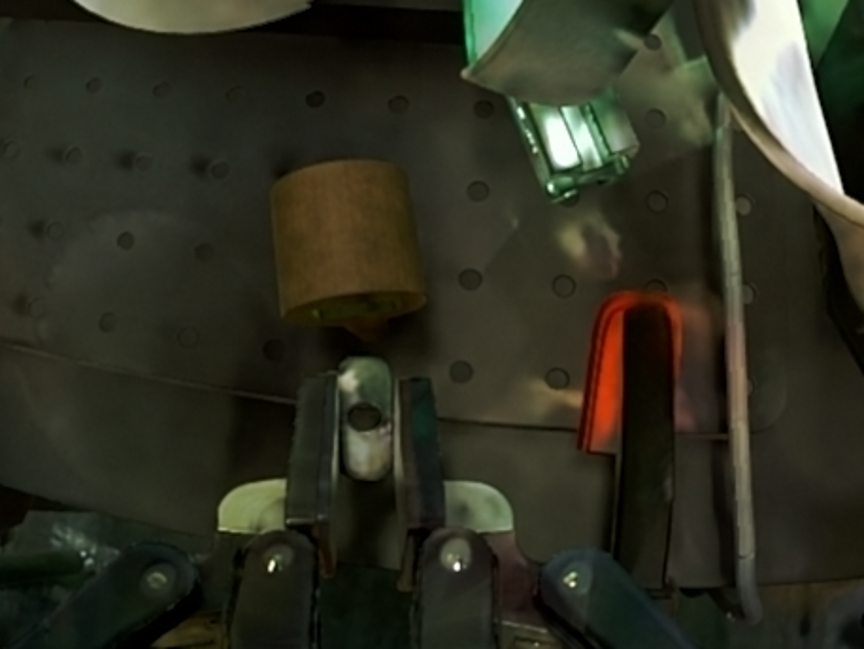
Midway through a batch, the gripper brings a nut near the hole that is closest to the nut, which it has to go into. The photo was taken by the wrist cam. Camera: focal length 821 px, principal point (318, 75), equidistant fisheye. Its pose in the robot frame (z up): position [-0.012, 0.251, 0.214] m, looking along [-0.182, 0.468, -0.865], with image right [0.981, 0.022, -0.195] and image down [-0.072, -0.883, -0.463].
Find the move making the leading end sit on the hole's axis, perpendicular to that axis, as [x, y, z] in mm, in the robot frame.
[-0.9, -0.1, -3.6]
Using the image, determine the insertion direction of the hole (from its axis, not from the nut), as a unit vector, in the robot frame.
[-0.13, 0.99, 0.00]
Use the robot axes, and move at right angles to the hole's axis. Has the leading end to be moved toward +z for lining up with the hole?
no
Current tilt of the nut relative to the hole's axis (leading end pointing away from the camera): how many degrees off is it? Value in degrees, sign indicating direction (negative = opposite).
-2
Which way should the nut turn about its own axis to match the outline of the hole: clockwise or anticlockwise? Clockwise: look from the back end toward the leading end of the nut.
anticlockwise
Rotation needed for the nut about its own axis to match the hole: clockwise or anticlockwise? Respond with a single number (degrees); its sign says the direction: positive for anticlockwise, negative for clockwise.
9
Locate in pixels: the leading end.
(363, 357)
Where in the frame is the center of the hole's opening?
(355, 309)
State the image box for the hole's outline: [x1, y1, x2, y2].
[310, 298, 397, 320]
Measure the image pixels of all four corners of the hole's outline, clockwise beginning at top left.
(310, 311), (392, 298), (397, 308), (319, 320)
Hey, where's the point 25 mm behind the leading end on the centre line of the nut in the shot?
(366, 475)
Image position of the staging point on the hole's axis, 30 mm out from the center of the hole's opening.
(372, 445)
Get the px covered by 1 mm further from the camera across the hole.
1.0
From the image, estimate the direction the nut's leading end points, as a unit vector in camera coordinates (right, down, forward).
[-0.01, -0.89, 0.45]
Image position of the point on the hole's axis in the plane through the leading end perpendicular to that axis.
(361, 360)
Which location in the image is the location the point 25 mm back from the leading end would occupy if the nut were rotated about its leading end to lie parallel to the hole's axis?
(378, 474)
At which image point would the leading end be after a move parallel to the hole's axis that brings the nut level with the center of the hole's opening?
(356, 305)
